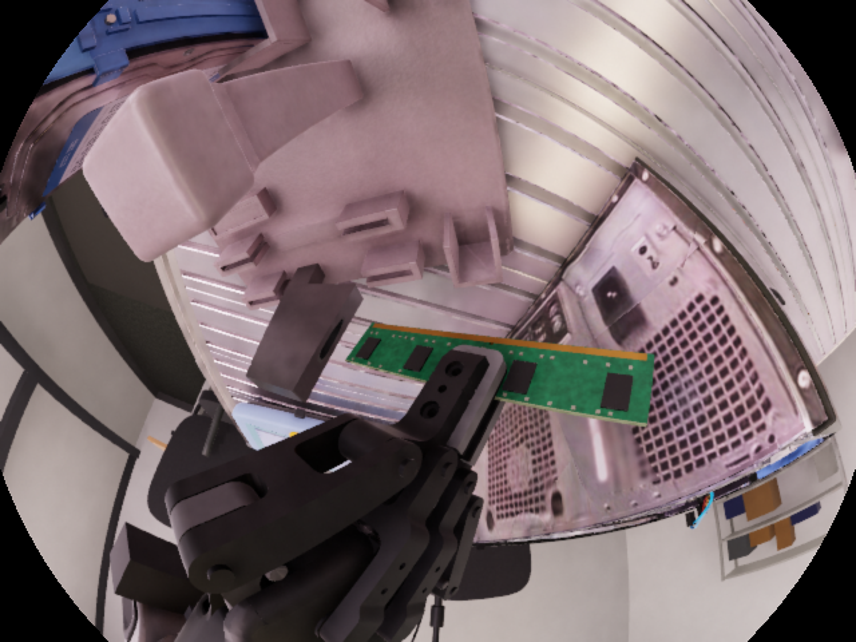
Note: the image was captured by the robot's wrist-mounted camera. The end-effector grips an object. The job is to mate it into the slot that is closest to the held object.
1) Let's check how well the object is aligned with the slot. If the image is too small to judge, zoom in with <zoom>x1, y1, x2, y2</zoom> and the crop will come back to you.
<zoom>260, 210, 500, 450</zoom>
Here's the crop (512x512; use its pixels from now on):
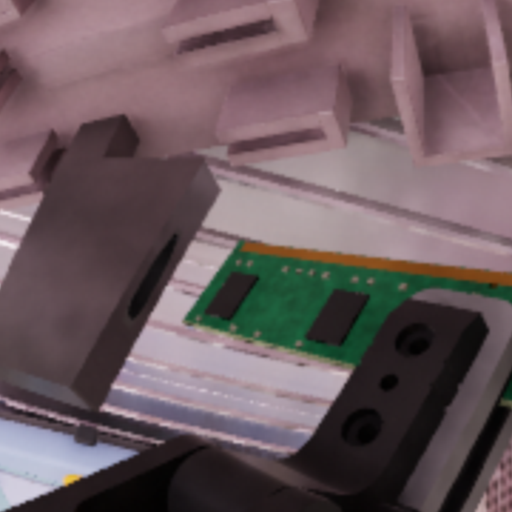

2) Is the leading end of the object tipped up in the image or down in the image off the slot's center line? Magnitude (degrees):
up, 3°

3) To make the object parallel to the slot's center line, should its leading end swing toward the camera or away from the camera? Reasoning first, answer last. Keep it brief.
If it were straight, the object would be seen about 55° from end-on
It's seen about 40° from end-on
Its tail end leans 55 - 40 = 15° toward the camera, so its leading end points away from the camera
=> toward

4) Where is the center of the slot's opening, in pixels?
(154, 274)

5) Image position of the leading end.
(212, 281)

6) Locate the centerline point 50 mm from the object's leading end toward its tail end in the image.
(376, 312)

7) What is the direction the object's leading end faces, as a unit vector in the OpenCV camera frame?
[-0.79, -0.08, 0.61]

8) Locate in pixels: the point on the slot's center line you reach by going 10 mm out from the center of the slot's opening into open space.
(183, 278)

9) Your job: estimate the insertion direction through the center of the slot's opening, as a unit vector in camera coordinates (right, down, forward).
[-0.92, -0.07, 0.39]

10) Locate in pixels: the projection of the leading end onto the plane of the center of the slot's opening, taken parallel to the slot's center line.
(148, 273)
